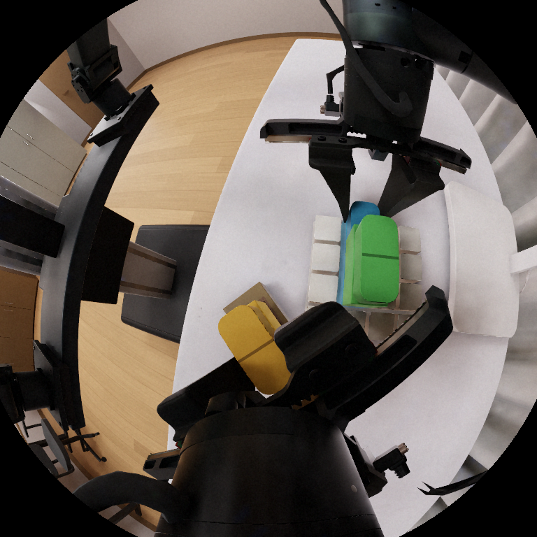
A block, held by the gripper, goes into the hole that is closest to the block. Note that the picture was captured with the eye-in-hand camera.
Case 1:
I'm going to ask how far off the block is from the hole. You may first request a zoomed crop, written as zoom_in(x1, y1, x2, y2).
zoom_in(210, 260, 330, 380)
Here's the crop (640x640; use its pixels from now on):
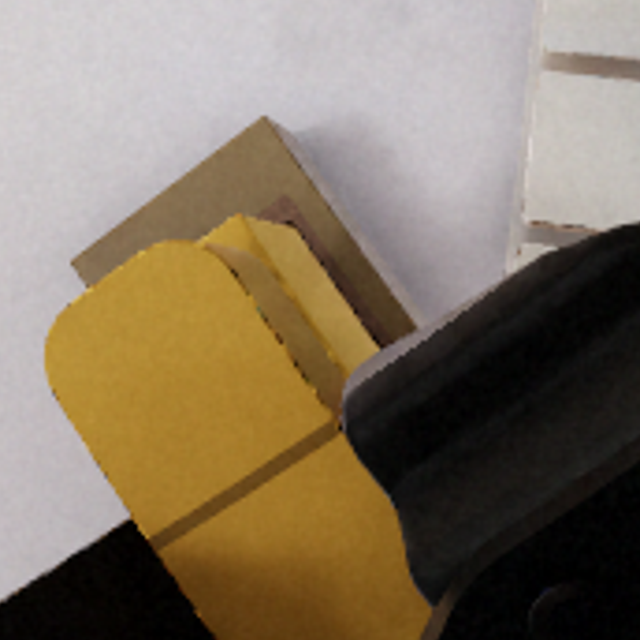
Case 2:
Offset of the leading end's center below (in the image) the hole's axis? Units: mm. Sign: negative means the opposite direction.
0.9
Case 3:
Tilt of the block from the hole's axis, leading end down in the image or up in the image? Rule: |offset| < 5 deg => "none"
none
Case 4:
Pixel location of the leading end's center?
[325, 425]
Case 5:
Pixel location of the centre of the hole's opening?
[321, 406]
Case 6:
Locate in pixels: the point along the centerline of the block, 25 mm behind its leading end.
[296, 448]
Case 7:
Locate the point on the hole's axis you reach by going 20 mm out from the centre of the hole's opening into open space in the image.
[300, 420]
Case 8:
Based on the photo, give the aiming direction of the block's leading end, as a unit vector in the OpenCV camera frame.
[0.18, 0.21, 0.96]
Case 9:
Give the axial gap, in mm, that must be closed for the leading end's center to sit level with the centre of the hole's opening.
Hard to tell from nearly end-on: roughly 1 to 22 mm. A side view would help.
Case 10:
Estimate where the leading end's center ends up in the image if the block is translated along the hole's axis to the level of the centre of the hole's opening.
[343, 411]
